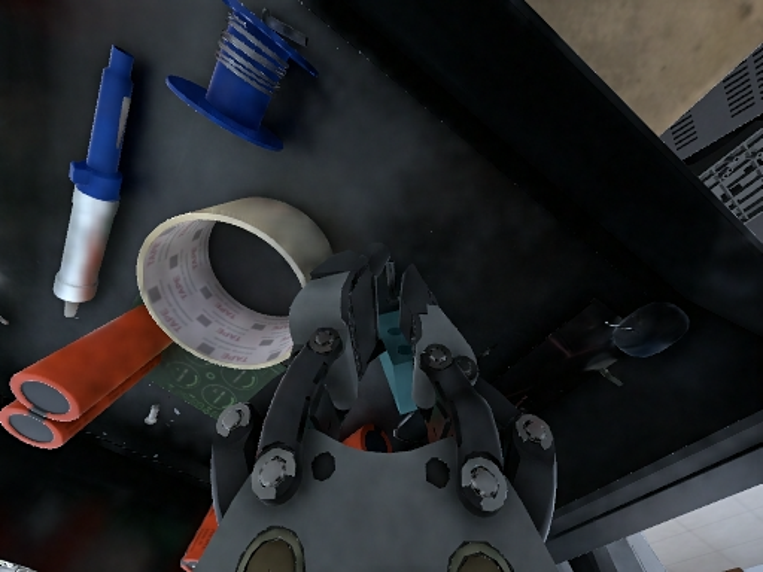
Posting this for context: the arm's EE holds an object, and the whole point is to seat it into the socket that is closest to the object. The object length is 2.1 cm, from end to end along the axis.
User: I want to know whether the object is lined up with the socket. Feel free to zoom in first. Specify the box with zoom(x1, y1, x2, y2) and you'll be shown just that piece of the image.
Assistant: zoom(300, 240, 470, 410)
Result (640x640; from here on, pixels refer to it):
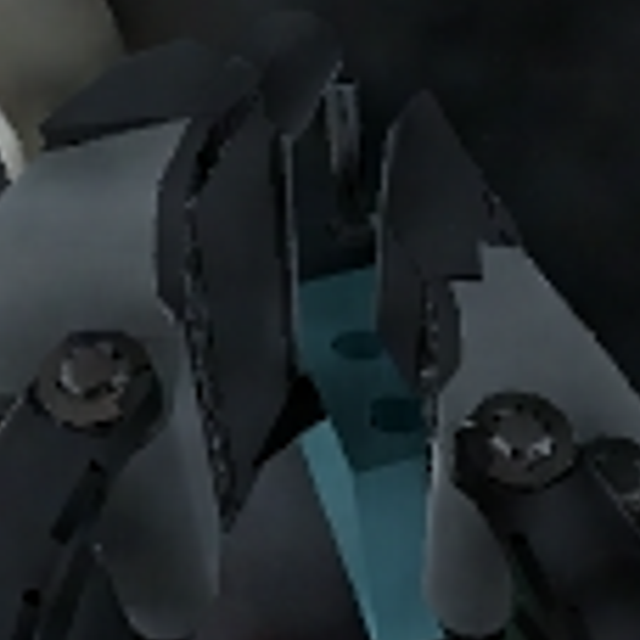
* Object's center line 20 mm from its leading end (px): (340, 89)
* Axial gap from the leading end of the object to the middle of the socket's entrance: 29 mm

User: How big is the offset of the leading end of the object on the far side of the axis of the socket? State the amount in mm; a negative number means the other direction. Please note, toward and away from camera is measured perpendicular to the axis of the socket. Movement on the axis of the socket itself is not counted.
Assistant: 1

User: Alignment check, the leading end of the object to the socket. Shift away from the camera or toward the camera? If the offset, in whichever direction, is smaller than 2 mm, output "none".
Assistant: none
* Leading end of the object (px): (356, 234)
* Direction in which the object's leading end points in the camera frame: [0.11, 0.93, 0.34]
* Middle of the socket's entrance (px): (396, 414)
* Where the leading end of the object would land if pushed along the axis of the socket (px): (380, 413)
